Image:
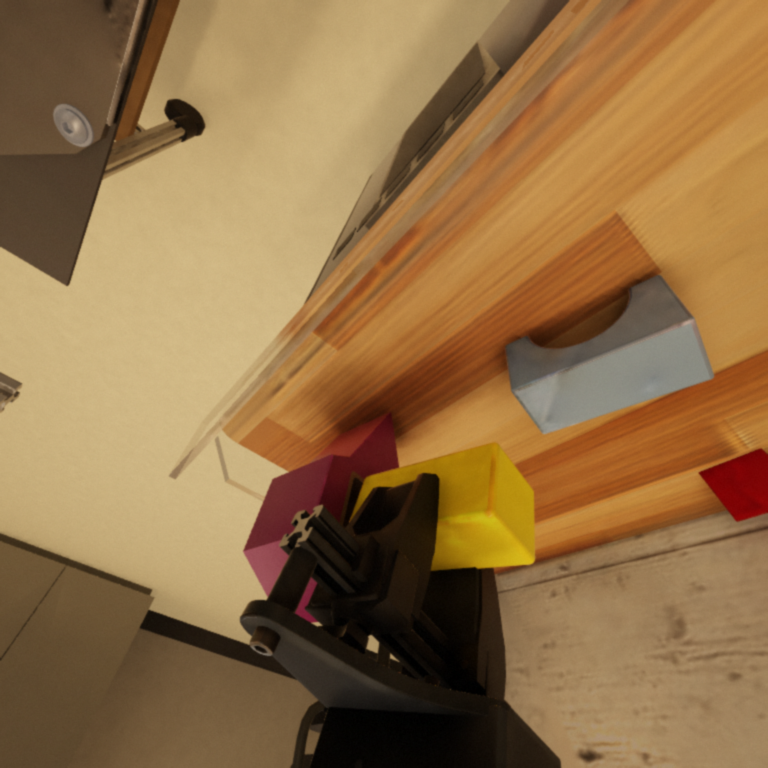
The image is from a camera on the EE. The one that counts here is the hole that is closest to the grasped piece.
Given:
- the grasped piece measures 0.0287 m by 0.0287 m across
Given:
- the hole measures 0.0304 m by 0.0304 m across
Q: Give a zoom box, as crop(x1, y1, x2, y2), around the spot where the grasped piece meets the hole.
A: crop(300, 370, 570, 640)
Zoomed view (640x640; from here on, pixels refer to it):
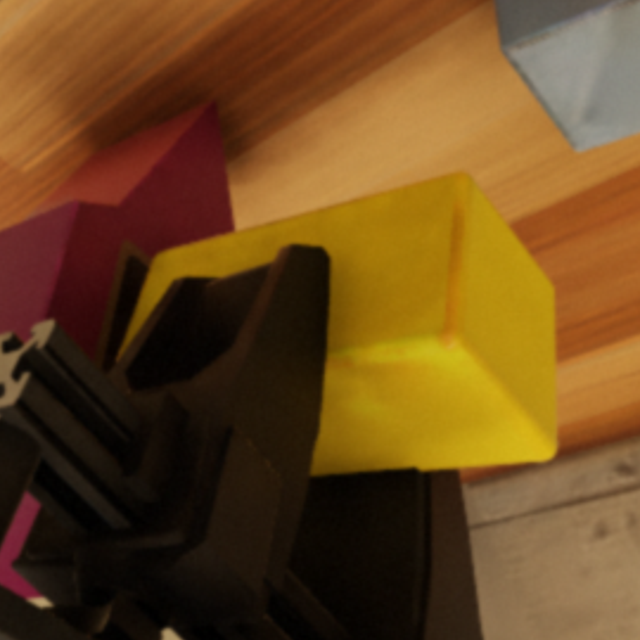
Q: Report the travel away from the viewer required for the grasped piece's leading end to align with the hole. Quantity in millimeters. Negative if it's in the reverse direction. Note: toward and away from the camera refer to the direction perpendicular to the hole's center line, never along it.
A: -0.1
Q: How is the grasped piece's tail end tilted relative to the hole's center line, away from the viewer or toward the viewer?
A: Toward
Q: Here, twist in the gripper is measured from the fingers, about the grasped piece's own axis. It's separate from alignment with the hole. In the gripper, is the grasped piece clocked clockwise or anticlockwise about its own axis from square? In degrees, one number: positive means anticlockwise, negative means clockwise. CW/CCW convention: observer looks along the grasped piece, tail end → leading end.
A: 6
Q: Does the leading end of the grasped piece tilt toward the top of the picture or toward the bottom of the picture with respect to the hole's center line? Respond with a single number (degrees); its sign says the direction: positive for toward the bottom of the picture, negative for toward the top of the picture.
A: -4
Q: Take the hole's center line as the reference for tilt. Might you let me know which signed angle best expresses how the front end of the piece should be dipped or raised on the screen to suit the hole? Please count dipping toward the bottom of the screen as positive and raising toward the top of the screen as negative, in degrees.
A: +4°
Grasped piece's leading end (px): x=179, y=367
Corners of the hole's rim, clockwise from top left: x=128, y=250, x=231, y=336, x=210, y=498, x=90, y=415
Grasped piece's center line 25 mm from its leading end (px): x=299, y=346
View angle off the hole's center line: 52°
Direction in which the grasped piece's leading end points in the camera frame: [-0.76, 0.33, 0.56]
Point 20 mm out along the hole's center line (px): x=263, y=345
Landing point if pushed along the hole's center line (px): x=168, y=370
